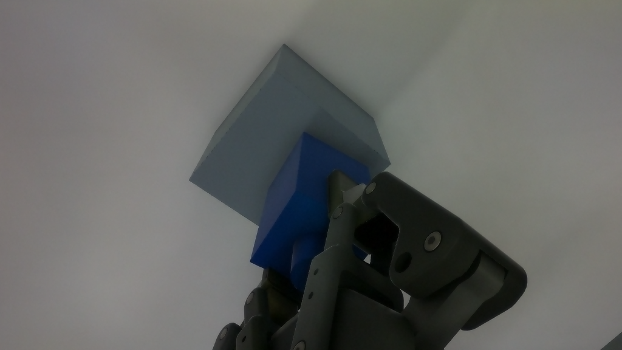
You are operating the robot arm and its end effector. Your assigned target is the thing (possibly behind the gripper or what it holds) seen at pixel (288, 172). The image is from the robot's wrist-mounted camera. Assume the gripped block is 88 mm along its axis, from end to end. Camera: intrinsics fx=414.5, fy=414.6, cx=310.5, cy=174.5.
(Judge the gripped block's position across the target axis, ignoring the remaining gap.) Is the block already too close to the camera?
Yes
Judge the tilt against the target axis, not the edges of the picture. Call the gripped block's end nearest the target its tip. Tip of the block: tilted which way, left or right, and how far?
2° to the right
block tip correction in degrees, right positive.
-2
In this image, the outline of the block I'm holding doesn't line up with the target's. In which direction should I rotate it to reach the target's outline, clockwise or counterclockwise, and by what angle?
Clockwise, 10°.
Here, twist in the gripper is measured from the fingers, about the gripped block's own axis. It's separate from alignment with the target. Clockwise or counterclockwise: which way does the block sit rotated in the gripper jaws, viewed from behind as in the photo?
Counterclockwise
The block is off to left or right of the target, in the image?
Right
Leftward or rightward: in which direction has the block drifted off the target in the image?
Rightward
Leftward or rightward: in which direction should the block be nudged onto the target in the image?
Leftward
